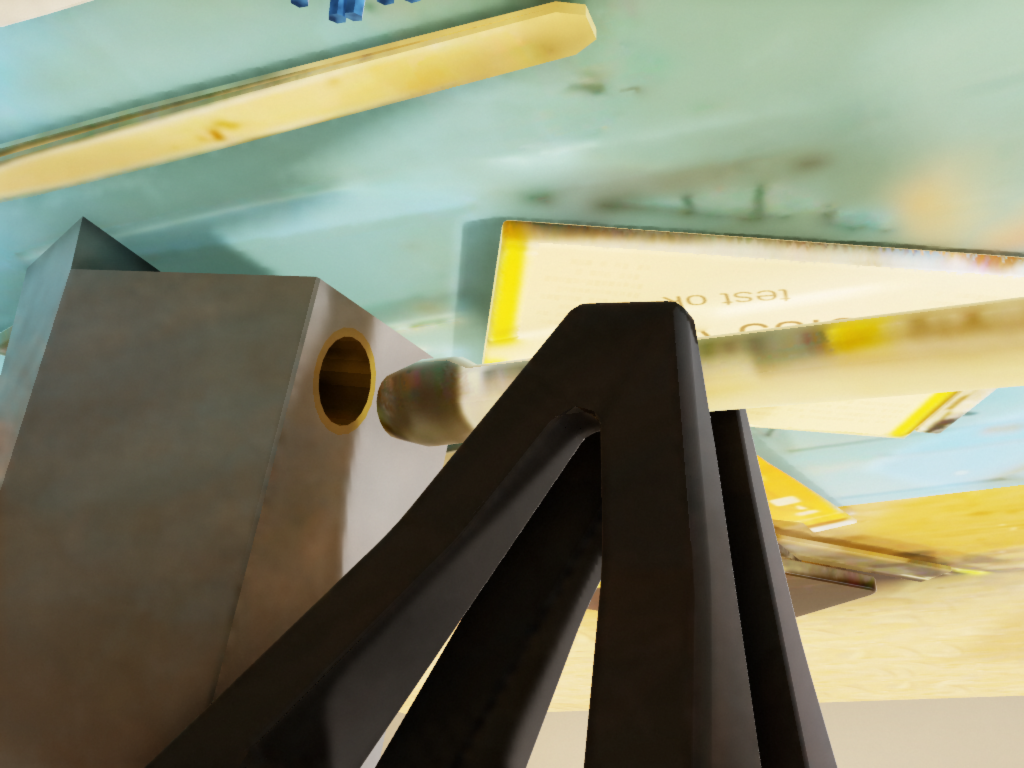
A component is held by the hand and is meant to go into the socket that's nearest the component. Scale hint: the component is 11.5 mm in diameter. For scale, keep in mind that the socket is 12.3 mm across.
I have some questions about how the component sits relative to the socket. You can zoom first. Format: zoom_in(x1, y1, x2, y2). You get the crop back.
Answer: zoom_in(210, 230, 510, 530)
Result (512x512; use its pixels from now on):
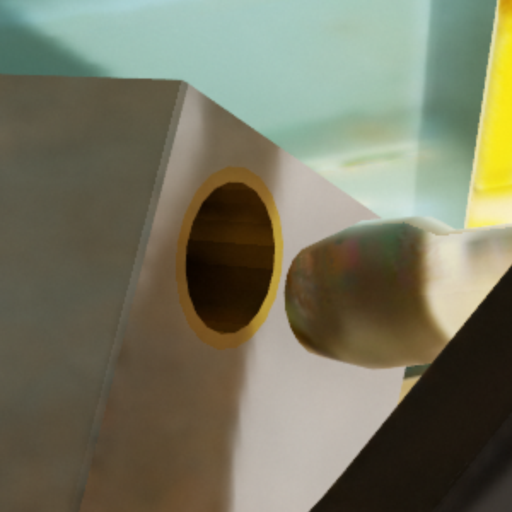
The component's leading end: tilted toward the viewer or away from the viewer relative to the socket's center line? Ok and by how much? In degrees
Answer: 8 degrees away
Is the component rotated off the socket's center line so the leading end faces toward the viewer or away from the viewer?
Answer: away
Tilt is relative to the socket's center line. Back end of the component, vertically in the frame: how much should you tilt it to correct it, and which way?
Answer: 9°, down
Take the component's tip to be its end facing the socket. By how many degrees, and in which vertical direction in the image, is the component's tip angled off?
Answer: 9° down
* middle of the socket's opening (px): [231, 258]
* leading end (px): [322, 300]
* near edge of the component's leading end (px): [280, 298]
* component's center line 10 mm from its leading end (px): [423, 289]
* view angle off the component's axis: 50 degrees
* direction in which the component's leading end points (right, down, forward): [-0.82, 0.09, 0.56]
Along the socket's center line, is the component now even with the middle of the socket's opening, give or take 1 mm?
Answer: no
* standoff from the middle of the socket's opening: 8.9 mm
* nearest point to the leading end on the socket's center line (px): [325, 265]
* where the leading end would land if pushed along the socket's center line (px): [228, 291]
